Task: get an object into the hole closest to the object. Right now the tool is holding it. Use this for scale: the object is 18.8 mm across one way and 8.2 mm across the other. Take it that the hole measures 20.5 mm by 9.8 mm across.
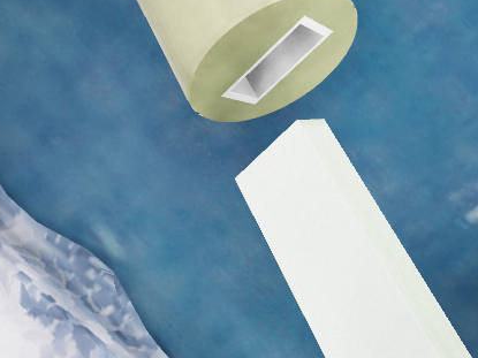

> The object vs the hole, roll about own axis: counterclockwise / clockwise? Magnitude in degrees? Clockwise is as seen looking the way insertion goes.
counterclockwise, 9 degrees

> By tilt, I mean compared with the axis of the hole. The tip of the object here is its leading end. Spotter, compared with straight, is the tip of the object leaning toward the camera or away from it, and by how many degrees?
Toward the camera, 3°

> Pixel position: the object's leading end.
[278, 149]

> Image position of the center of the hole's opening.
[277, 63]

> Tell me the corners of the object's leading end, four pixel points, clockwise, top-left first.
[234, 178], [297, 119], [323, 119], [263, 174]

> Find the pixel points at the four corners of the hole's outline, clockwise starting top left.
[230, 91], [300, 23], [324, 36], [258, 98]

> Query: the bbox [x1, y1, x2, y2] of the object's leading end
[234, 119, 323, 178]

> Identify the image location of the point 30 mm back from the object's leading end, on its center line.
[363, 299]

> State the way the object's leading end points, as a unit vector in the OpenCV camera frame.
[-0.48, -0.78, 0.41]

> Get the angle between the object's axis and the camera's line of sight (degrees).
71 degrees

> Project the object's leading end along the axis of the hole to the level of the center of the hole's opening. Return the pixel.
[240, 82]
